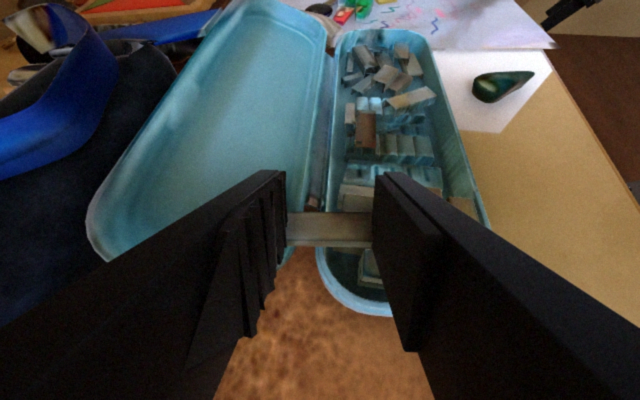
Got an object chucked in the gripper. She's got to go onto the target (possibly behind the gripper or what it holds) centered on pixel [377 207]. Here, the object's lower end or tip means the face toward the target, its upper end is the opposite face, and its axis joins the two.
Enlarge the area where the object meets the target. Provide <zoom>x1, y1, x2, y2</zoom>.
<zoom>230, 100, 510, 380</zoom>
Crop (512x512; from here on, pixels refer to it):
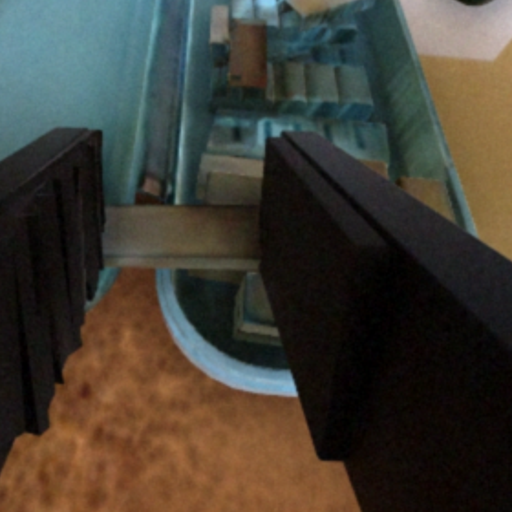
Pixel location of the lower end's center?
[180, 242]
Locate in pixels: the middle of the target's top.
[269, 196]
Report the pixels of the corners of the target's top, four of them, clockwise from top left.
[207, 168], [337, 185], [338, 227], [201, 207]
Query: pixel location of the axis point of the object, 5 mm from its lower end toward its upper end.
[181, 232]
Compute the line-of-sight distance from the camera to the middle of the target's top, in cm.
10.7 cm
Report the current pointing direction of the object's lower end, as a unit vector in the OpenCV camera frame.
[0.03, 0.51, 0.86]
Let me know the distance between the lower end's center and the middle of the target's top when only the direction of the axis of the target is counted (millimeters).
7.3 mm
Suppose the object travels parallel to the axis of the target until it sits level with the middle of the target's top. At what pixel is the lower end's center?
[180, 254]
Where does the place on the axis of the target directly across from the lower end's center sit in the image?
[275, 181]
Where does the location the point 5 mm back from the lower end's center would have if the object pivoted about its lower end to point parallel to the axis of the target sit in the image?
[181, 232]
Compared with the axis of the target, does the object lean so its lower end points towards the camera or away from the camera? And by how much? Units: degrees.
0 deg
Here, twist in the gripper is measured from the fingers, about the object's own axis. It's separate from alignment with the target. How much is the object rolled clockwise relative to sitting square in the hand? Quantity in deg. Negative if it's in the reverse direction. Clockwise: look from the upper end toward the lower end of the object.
-1
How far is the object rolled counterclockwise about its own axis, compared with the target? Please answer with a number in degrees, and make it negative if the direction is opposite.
9
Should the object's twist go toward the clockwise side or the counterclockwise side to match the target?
clockwise
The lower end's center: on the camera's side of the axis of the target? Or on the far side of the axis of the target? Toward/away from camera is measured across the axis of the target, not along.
camera's side
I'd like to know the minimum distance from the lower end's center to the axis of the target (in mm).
27.3 mm
